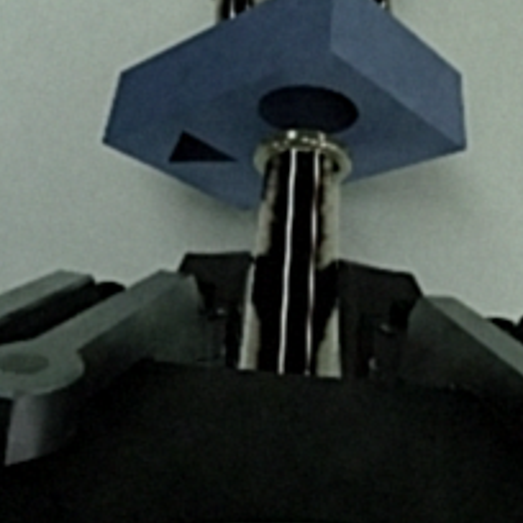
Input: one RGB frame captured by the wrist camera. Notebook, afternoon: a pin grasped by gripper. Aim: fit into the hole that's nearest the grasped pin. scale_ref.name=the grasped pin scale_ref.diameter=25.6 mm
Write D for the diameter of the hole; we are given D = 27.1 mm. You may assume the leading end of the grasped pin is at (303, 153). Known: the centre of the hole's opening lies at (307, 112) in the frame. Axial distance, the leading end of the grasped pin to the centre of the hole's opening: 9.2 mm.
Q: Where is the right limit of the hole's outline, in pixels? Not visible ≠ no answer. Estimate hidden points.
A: (358, 116)
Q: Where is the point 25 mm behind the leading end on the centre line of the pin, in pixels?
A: (297, 243)
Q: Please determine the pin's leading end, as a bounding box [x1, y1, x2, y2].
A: [255, 127, 351, 177]
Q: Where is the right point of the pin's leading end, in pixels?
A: (351, 157)
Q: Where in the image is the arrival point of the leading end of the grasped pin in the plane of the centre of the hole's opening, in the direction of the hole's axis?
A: (305, 123)
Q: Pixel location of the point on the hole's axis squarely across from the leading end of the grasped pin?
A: (305, 143)
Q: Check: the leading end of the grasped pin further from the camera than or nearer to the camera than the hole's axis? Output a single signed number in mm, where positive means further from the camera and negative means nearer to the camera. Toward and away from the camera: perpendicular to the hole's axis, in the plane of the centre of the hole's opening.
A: 6
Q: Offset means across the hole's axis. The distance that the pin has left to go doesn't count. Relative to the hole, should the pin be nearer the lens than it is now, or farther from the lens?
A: Nearer
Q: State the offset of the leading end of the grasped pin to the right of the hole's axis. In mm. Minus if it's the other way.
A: 0
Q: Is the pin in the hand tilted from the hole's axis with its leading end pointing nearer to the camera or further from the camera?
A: further
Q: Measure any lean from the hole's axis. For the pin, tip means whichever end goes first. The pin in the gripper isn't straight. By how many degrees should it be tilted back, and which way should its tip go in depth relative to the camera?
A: 5°, tip toward the camera
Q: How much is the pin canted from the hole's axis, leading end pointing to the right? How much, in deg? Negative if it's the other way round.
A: 0
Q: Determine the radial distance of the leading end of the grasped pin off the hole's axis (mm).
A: 6
